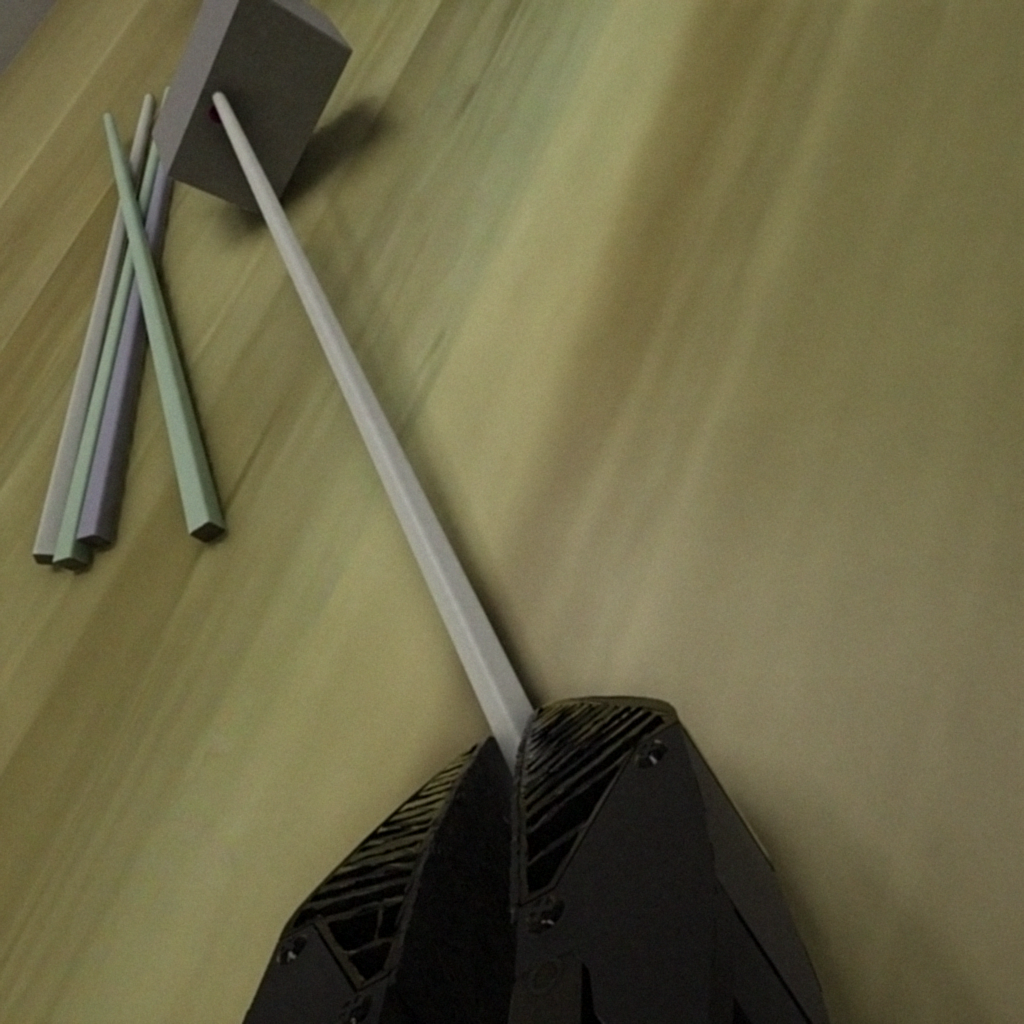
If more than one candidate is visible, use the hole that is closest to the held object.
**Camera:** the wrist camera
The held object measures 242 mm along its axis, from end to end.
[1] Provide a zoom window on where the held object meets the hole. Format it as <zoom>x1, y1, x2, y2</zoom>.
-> <zoom>120, 50, 240, 170</zoom>
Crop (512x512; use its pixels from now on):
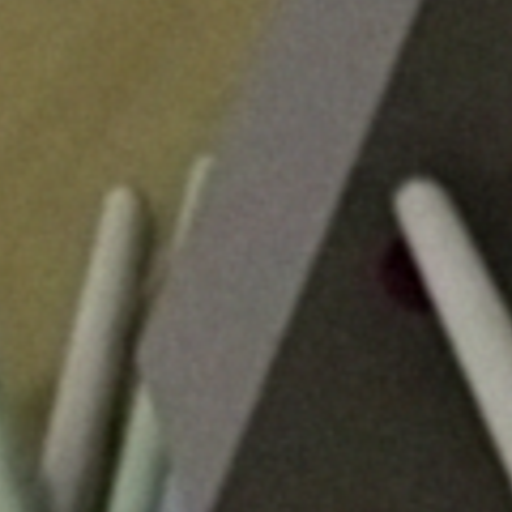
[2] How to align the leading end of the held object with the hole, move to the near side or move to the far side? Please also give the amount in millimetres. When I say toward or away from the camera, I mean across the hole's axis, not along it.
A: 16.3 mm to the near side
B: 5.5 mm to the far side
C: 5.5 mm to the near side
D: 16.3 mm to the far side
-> B
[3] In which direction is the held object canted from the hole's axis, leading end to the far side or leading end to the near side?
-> near side
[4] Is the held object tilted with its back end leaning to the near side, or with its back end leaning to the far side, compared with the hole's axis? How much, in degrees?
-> 9° to the far side
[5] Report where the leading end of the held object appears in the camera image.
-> (420, 199)
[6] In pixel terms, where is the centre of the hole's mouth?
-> (417, 273)
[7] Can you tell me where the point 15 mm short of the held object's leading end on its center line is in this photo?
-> (476, 318)
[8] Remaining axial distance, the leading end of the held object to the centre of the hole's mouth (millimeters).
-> 1.4 mm
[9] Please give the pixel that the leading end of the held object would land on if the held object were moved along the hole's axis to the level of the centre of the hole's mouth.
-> (416, 191)
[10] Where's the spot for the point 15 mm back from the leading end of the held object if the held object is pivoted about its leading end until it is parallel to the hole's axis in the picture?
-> (461, 288)
